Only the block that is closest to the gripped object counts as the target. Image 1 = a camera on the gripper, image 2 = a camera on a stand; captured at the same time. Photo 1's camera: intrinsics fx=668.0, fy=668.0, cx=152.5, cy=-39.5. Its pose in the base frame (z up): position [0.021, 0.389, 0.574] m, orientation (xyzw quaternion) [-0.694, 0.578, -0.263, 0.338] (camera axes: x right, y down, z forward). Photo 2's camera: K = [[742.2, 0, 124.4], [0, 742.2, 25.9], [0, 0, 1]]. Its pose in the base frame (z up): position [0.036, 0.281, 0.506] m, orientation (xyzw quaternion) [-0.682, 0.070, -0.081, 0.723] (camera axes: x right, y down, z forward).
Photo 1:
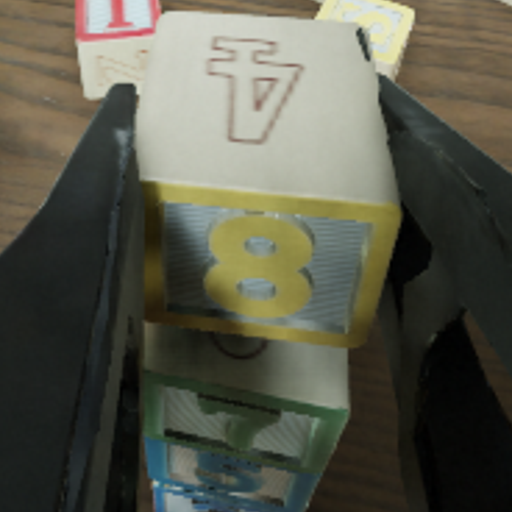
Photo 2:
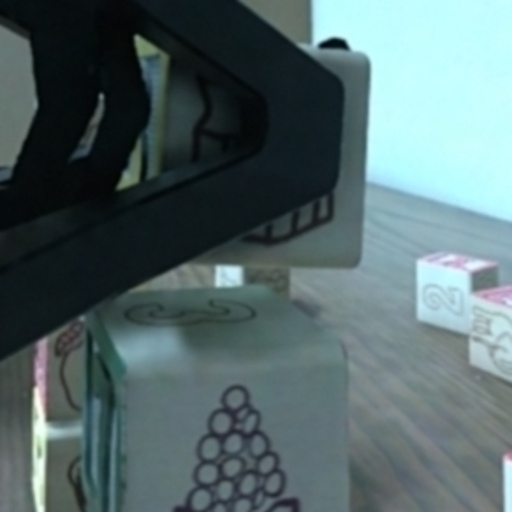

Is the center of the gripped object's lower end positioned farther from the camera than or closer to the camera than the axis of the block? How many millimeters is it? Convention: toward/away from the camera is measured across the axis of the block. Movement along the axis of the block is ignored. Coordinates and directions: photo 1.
2.3 mm farther

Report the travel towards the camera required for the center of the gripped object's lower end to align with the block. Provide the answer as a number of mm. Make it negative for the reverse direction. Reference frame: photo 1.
2.3

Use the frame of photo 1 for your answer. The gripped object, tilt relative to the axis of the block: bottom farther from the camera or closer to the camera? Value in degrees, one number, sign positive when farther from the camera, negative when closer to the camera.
-5

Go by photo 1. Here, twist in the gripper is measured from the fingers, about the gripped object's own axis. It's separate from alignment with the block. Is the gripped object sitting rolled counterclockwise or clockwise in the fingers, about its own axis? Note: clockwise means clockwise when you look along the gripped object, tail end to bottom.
clockwise

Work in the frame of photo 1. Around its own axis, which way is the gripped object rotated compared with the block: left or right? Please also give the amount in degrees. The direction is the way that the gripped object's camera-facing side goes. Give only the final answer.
3 deg right
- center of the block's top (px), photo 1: (249, 281)
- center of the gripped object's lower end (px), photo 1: (249, 235)
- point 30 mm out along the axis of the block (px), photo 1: (264, 169)
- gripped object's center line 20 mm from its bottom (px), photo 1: (256, 144)
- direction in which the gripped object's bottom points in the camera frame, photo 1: [0.04, 0.83, 0.56]
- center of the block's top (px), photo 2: (202, 313)
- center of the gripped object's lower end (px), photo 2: (216, 247)
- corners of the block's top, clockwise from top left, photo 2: (83, 290), (261, 280), (348, 342), (120, 359)
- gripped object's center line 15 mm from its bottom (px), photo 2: (223, 145)
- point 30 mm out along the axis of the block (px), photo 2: (203, 107)
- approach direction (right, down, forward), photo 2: [-0.01, 1.00, -0.06]
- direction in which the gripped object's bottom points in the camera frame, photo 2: [-0.08, 0.99, -0.10]
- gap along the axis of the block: 9.3 mm
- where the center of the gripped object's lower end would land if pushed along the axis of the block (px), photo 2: (216, 311)
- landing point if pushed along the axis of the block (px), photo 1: (245, 265)

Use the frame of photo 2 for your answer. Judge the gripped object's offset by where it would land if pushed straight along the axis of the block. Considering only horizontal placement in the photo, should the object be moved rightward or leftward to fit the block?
It should be moved leftward.
